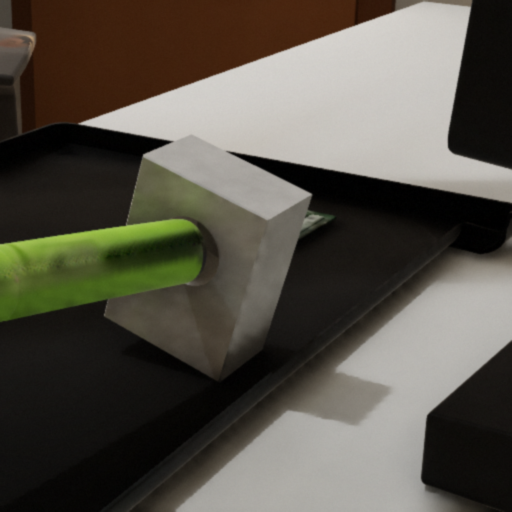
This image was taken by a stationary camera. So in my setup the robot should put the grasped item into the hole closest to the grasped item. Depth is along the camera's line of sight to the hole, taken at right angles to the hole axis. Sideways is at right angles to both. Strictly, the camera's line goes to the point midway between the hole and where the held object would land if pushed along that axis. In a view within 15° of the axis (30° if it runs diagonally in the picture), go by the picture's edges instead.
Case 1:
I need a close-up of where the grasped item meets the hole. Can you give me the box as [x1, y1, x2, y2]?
[0, 120, 300, 420]
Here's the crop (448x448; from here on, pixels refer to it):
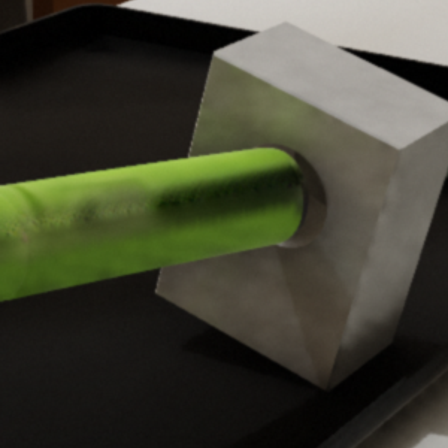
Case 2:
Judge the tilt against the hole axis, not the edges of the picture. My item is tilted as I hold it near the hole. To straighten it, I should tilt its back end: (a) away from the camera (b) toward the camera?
b
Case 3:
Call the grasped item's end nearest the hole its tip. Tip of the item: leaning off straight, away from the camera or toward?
Toward
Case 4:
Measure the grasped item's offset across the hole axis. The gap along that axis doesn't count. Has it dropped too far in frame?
No
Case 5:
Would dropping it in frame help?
Yes
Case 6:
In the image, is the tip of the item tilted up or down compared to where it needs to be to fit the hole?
down
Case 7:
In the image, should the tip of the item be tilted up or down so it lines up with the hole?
up
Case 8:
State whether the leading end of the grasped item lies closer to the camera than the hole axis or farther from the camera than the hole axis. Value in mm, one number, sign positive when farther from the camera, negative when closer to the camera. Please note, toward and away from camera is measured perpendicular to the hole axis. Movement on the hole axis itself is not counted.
-1.4
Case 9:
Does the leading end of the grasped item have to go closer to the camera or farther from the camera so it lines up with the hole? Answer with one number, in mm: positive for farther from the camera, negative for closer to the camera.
1.4
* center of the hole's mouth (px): (280, 195)
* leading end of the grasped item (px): (276, 194)
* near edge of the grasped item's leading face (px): (307, 175)
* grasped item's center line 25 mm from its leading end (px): (186, 210)
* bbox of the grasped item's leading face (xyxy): [243, 147, 311, 240]
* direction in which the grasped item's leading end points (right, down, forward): [0.63, -0.12, 0.77]
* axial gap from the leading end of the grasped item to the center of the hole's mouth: 2.5 mm
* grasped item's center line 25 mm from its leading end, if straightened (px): (204, 234)
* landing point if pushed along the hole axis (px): (283, 190)
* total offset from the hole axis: 1.5 mm
